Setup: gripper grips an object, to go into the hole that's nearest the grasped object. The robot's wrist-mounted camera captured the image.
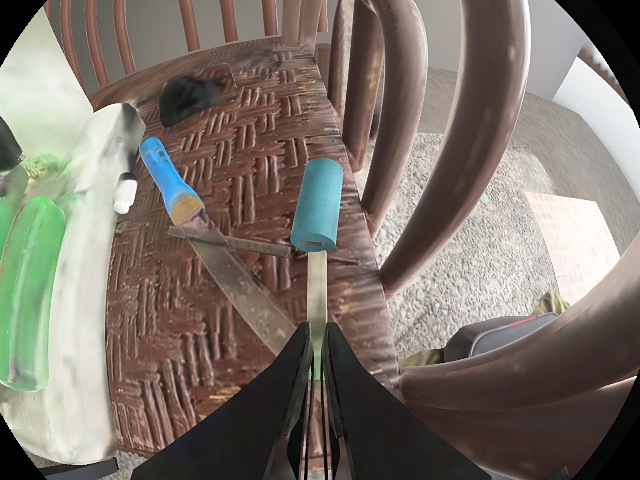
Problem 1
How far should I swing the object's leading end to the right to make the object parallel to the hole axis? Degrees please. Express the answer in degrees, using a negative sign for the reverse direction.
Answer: 7
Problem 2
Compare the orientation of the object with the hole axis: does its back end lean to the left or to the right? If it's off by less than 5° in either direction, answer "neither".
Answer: right
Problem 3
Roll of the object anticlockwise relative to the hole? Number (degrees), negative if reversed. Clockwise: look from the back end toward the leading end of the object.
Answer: 13
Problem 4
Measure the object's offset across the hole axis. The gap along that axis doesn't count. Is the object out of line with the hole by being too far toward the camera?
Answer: No
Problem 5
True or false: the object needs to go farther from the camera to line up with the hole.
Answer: False
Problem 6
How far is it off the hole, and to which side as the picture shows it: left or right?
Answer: 2.8 mm to the right
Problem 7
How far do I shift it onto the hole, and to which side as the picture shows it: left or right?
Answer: 2.8 mm to the left
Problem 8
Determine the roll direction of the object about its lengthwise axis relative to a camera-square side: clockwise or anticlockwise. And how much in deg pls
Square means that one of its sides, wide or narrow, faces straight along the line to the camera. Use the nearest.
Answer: anticlockwise, 15°
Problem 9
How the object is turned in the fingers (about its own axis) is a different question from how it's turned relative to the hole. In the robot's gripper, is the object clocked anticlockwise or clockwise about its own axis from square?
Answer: anticlockwise
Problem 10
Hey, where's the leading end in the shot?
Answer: [317, 252]
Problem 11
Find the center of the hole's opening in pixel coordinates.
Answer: [312, 243]
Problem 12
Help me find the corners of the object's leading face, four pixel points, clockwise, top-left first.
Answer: [308, 252], [325, 250], [326, 252], [309, 254]
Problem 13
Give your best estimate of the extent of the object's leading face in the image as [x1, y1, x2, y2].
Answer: [308, 250, 326, 254]
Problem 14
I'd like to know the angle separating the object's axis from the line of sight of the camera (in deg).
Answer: 66°
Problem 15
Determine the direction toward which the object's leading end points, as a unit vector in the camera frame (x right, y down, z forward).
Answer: [0.00, -0.90, 0.45]
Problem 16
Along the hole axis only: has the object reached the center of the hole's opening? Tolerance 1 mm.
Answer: no
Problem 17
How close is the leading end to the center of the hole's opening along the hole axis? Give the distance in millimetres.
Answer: 3.1 mm
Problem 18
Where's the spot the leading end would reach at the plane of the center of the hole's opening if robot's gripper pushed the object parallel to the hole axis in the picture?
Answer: [318, 246]
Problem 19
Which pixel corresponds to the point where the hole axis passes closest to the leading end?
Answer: [311, 249]
